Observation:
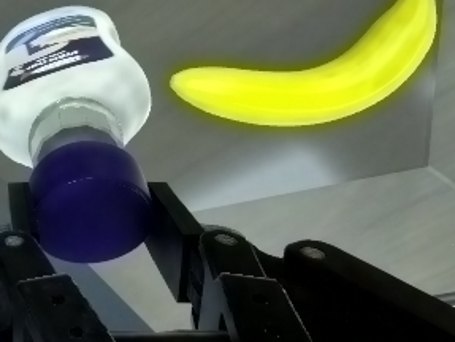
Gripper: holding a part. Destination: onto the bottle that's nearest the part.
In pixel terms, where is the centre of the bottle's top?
[79, 164]

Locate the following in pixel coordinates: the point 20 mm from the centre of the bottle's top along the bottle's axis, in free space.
[86, 194]

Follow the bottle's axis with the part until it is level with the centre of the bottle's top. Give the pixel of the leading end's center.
[78, 160]

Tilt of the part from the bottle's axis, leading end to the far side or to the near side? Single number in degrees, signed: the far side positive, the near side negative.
-11

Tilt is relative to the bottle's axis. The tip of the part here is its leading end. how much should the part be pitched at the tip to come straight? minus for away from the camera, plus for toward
-11°

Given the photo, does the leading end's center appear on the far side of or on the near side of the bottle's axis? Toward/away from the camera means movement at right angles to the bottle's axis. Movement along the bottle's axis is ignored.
near side
